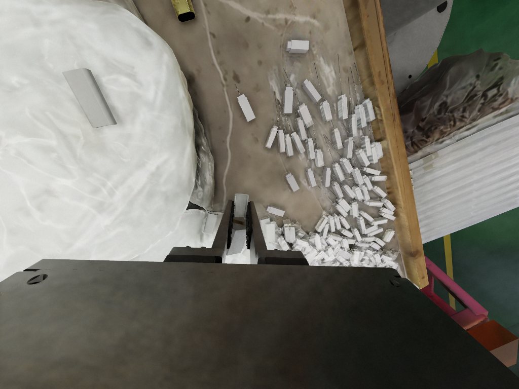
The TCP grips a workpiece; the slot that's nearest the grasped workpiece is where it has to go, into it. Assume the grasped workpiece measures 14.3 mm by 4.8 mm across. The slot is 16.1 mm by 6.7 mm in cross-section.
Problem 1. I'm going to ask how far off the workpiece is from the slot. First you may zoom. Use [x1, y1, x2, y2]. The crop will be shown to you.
[180, 160, 280, 260]
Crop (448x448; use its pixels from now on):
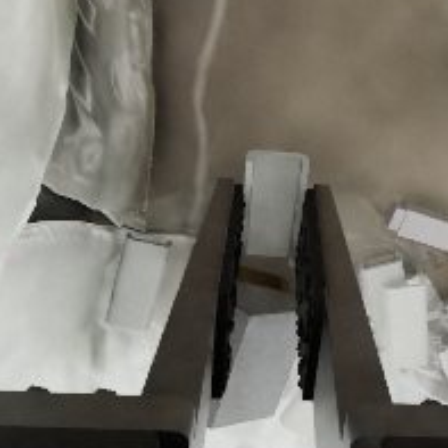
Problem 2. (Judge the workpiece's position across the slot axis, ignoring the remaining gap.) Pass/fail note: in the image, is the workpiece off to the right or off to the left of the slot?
Off to the right
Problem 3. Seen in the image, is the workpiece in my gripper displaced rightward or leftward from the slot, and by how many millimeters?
Rightward, 2.3 mm
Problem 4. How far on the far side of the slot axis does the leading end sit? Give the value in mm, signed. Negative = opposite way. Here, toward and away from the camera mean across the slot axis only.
+2.8
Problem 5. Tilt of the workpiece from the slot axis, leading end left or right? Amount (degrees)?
10 degrees right
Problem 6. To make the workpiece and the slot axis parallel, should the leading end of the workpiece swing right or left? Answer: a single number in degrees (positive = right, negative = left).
-10
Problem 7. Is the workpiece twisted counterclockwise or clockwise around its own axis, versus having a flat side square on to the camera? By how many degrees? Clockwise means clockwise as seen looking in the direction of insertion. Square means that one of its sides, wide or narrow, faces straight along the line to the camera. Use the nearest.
2 degrees counterclockwise
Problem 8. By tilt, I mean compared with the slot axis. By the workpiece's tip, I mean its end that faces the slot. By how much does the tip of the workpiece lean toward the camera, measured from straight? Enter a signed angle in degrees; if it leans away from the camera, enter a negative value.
-17°
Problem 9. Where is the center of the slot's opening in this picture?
(251, 276)
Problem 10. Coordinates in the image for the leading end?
(267, 258)
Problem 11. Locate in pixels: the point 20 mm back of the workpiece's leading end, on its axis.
(273, 196)
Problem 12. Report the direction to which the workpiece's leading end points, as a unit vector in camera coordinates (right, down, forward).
[-0.15, 0.81, 0.57]
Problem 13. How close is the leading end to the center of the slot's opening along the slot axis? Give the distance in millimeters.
4.7 mm
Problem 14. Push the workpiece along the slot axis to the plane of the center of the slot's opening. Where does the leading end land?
(261, 274)
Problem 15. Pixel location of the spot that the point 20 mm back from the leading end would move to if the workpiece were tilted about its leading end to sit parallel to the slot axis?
(291, 188)
